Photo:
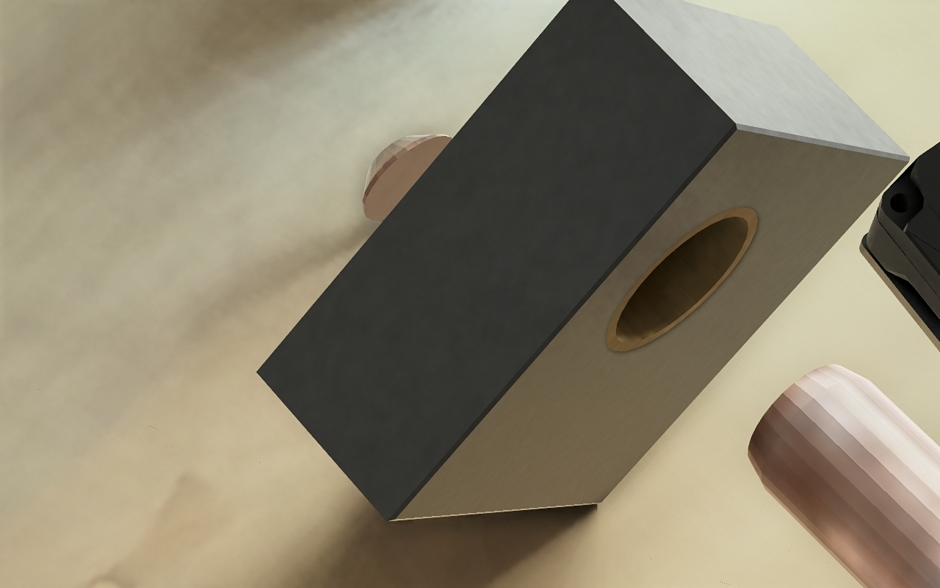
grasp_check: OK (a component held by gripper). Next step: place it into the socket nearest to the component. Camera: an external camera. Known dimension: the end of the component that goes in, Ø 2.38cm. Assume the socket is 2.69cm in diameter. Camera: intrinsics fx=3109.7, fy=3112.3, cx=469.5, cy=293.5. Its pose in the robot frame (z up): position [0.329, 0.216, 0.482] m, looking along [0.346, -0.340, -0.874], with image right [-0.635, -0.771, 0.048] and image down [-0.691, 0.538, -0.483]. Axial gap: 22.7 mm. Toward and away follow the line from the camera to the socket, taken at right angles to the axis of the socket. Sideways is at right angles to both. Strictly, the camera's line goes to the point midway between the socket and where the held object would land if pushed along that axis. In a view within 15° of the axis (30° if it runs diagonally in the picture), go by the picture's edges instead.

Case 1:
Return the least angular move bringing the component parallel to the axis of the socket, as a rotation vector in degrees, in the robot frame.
[0, -9, 1]
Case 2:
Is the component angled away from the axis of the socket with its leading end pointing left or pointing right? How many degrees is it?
left, 3°
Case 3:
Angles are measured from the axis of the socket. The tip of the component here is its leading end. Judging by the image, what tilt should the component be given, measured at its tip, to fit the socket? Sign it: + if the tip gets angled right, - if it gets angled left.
3°
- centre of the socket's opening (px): (682, 280)
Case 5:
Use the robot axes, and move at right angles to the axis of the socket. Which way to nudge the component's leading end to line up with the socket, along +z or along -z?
+z
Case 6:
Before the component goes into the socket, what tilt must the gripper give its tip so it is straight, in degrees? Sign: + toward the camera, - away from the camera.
+9°
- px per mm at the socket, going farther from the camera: 2.0
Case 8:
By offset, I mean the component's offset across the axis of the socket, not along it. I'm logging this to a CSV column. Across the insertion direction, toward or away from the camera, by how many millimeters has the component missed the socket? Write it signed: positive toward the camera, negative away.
-19.2
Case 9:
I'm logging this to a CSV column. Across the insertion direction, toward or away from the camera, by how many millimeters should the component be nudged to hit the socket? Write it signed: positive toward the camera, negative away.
19.2
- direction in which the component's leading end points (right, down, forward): [-0.62, -0.62, 0.49]
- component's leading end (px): (796, 415)
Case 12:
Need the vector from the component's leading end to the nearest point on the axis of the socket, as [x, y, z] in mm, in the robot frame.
[0.0, 6.5, 18.1]
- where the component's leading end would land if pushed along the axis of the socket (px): (700, 314)
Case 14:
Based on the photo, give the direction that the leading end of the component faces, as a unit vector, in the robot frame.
[0.99, -0.02, -0.16]
